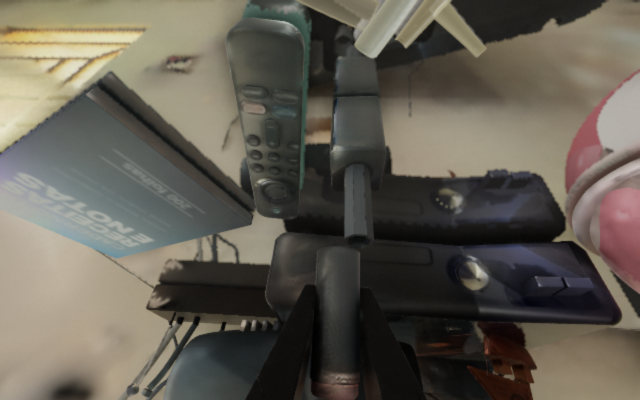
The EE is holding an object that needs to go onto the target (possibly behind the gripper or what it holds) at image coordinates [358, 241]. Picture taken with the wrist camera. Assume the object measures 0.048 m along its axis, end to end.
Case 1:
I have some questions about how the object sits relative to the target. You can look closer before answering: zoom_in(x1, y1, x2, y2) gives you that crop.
zoom_in(210, 180, 420, 390)
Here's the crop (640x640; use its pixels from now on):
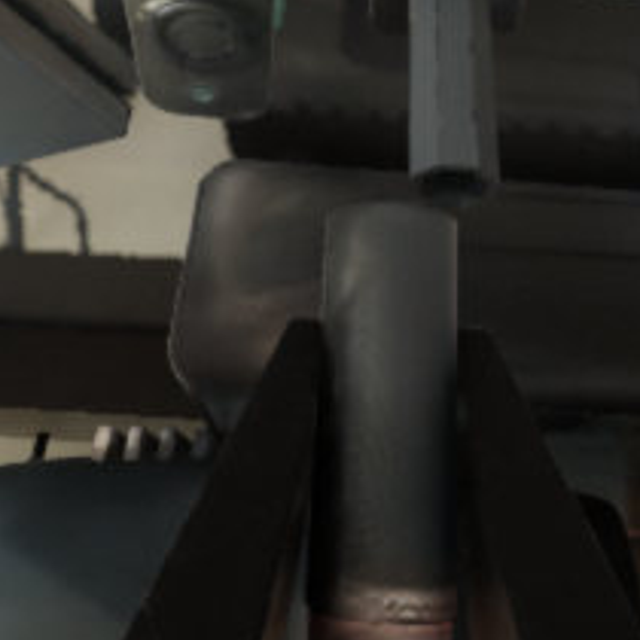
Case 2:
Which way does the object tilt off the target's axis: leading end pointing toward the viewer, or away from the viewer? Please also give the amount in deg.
9.4 degrees toward
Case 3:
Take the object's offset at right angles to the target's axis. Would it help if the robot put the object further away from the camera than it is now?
Yes
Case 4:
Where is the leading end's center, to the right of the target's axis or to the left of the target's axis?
left
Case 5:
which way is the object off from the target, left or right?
left
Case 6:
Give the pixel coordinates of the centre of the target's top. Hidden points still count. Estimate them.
[453, 187]
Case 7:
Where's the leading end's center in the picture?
[391, 222]
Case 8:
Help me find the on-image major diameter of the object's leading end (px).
130
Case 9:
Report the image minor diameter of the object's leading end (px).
38
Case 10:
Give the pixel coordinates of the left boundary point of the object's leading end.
[327, 220]
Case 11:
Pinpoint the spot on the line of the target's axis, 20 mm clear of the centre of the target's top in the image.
[456, 332]
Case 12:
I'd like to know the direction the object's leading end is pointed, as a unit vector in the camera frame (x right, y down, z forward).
[0.06, -0.88, 0.47]
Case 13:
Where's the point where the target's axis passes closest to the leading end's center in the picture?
[454, 230]
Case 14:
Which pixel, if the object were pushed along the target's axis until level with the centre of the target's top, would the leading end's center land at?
[392, 180]
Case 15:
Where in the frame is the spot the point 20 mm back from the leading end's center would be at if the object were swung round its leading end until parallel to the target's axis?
[387, 378]
